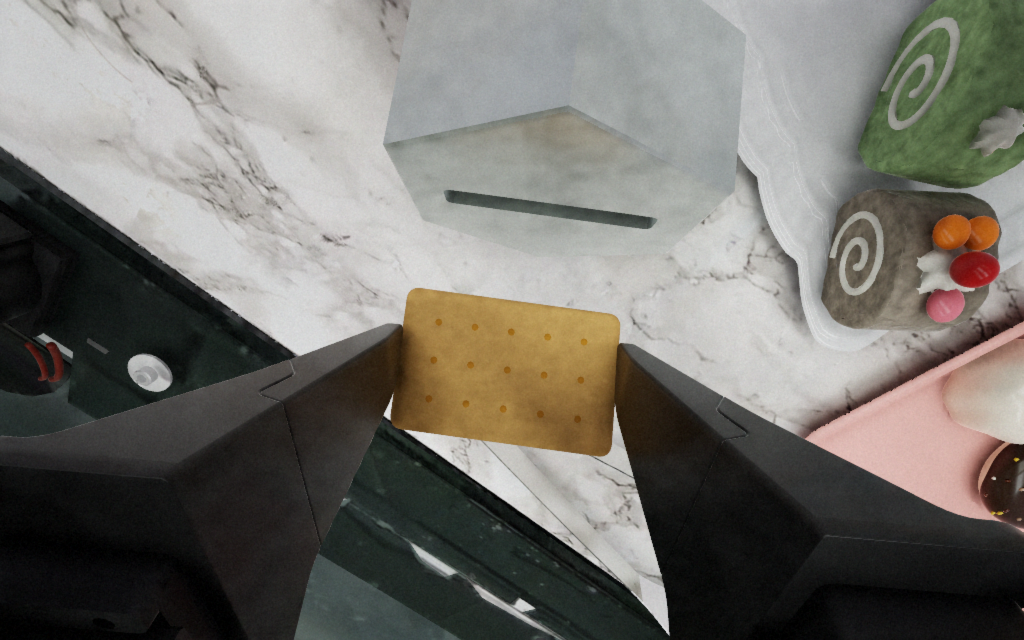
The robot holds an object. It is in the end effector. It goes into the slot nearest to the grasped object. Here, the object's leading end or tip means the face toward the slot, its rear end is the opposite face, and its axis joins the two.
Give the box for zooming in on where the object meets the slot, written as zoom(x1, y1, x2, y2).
zoom(240, 80, 720, 560)
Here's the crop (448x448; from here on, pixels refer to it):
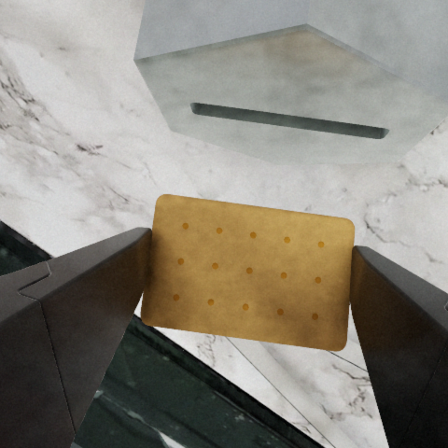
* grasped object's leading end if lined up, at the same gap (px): (276, 209)
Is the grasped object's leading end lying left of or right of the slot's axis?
left
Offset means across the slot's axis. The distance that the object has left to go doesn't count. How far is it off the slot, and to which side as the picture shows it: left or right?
5.8 mm to the left
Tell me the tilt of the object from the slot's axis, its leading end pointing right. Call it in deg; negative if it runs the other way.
-0.5
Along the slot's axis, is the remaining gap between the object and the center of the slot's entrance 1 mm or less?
no
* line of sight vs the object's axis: 80.2°
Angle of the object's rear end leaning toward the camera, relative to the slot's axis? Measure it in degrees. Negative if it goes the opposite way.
-1.3
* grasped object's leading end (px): (256, 207)
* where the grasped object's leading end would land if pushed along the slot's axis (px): (269, 119)
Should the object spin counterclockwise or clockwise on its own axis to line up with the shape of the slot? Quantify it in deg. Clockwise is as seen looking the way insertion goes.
counterclockwise, 1.0°
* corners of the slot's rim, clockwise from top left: (188, 101), (391, 128), (382, 139), (193, 114)
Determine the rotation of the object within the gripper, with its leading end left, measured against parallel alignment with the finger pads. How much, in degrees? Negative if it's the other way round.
-2.9
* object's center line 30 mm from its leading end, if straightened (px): (241, 310)
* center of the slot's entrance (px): (288, 121)
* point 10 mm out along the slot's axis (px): (283, 152)
